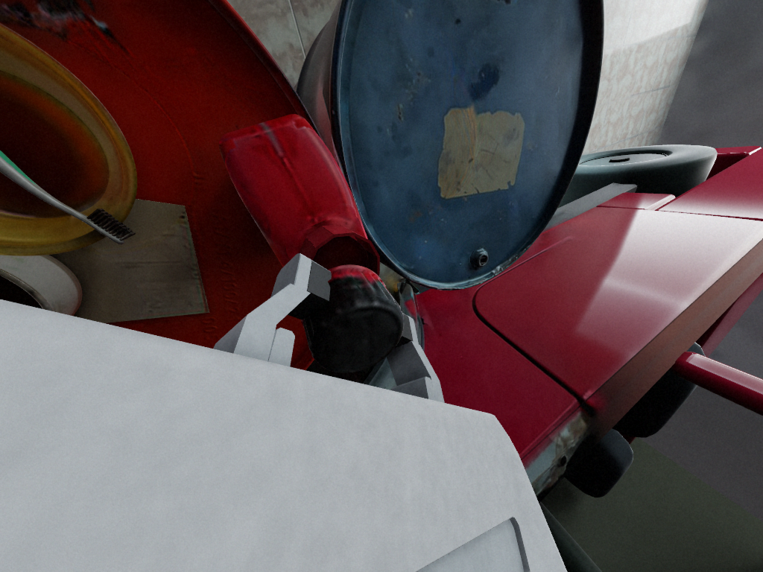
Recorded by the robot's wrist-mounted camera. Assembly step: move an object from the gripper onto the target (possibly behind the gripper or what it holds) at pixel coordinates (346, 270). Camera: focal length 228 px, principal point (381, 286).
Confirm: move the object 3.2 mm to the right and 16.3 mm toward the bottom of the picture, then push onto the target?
No. That move goes the wrong way. Tilt the object's back end 4° to the right and 5° toward the top of the picture, pivoting on its leading end. Move the object 3.2 mm to the right and 16.3 mm toward the top of the picture. Then guide it straight on.
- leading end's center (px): (345, 304)
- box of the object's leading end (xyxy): [299, 265, 385, 339]
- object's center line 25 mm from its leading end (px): (361, 337)
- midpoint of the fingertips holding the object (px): (355, 294)
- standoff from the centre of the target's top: 4.6 mm
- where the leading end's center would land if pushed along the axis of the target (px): (342, 300)
